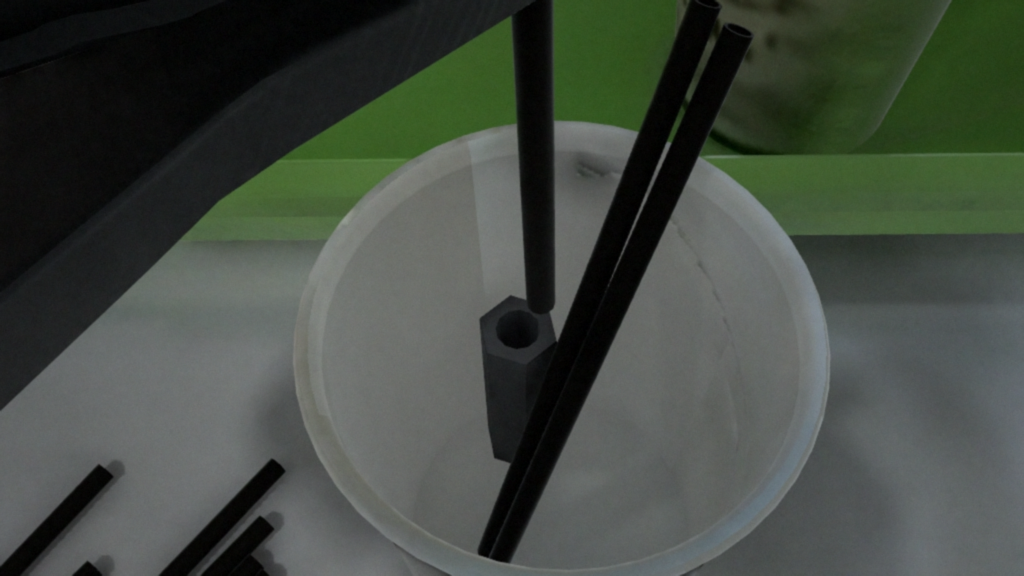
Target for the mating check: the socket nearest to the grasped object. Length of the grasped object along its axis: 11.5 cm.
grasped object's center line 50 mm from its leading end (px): [533, 68]
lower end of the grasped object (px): [540, 301]
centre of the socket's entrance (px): [517, 329]

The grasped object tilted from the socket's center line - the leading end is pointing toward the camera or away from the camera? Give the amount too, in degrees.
away, 1°

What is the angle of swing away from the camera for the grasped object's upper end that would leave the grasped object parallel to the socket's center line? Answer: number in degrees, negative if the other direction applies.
1

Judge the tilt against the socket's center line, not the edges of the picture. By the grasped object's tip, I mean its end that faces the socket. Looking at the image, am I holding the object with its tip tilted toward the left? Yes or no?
No

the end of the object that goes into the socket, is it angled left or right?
right
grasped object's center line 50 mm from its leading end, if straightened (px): [546, 64]
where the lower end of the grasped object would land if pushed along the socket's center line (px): [539, 365]
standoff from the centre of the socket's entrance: 21.1 mm

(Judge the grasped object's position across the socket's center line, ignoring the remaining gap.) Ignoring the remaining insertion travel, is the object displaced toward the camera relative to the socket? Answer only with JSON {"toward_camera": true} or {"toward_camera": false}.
{"toward_camera": true}

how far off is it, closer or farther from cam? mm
closer, 6.9 mm
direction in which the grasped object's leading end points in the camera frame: [0.04, 0.51, 0.86]
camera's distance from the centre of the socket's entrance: 17.3 cm
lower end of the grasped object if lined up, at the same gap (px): [516, 262]
